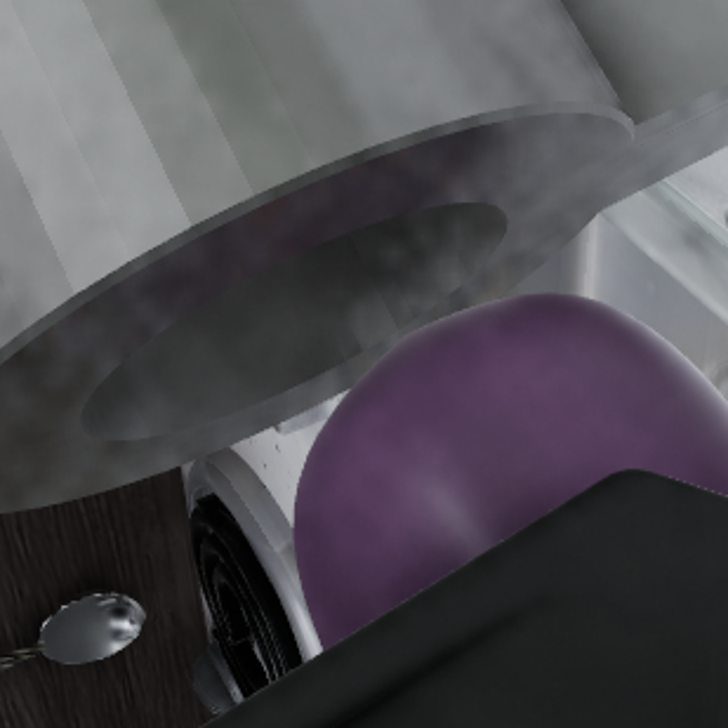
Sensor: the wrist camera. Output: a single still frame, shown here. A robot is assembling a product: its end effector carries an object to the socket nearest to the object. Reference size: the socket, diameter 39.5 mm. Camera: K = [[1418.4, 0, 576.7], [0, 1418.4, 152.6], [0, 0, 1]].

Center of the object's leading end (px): (409, 332)
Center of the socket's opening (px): (305, 325)
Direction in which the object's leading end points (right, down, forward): [-0.55, -0.80, 0.23]
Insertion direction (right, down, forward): [-0.48, -0.83, 0.27]
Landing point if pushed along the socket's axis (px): (380, 277)
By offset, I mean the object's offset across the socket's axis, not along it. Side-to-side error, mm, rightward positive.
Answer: 7.5 mm
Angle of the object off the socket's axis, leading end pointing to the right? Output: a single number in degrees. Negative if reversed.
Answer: -5
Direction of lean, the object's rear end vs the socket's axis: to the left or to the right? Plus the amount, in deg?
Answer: 5° right
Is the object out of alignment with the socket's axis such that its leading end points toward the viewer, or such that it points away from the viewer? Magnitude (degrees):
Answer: 2° toward
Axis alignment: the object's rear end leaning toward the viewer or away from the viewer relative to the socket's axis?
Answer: Away
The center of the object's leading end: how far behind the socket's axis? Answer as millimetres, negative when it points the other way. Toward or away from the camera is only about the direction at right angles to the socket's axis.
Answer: -2.9
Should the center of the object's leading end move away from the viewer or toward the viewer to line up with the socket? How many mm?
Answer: 2.9 mm away
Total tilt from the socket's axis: 5°
